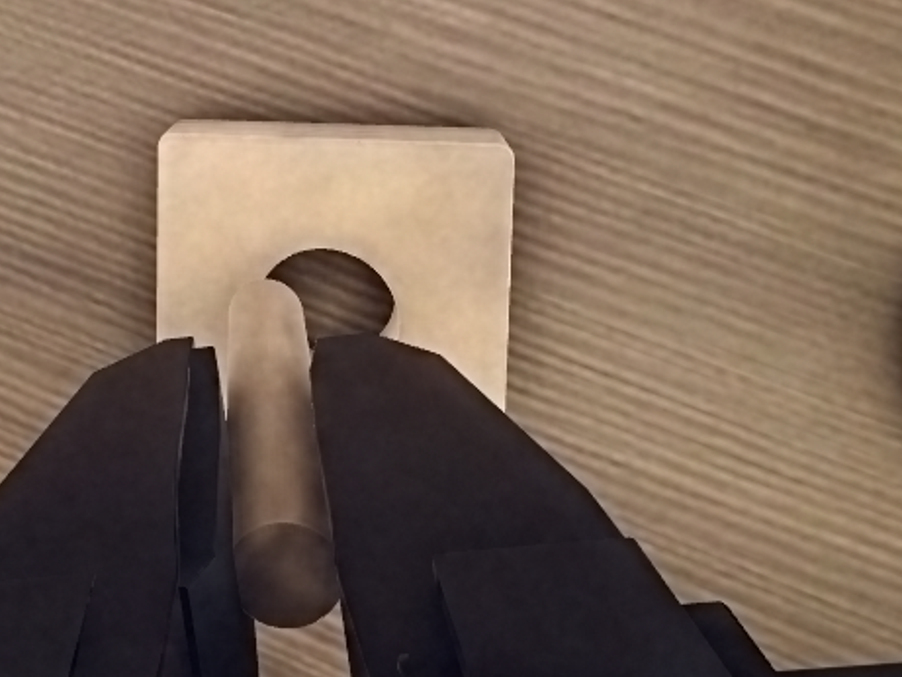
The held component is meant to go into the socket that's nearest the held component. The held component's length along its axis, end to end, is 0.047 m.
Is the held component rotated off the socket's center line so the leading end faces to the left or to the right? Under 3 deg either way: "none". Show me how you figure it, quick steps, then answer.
Leading end at (265, 311)
30 mm back along its center line: (275, 452)
If it were straight, that would be at (232, 436)
The difference has a component of 45.6 px to the right
At about 11.17 px/mm, that's 45.6 / 11.17 = 4.1 mm
Its tail end leans asin(4.1 / 30) = 8° that way, so its leading end points to the left
Final answer: Left
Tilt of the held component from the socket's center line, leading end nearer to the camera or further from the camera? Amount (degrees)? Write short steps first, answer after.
If it were straight, the held component would be seen about 23° from end-on
It's seen about 24° from end-on
Its tail end leans 24 - 23 = 1° further from the camera, so its leading end points nearer to the camera
Final answer: Nearer, 1 deg
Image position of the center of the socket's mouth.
(325, 318)
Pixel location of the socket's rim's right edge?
(397, 335)
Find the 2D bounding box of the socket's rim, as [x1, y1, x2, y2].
[254, 250, 398, 386]
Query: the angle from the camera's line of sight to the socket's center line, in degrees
22 deg
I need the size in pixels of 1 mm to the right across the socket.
8.3
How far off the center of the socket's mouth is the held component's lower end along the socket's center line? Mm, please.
4.1 mm
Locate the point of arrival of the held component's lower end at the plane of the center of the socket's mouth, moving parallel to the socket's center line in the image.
(268, 299)
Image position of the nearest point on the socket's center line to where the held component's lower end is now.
(323, 332)
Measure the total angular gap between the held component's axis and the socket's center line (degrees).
8 deg
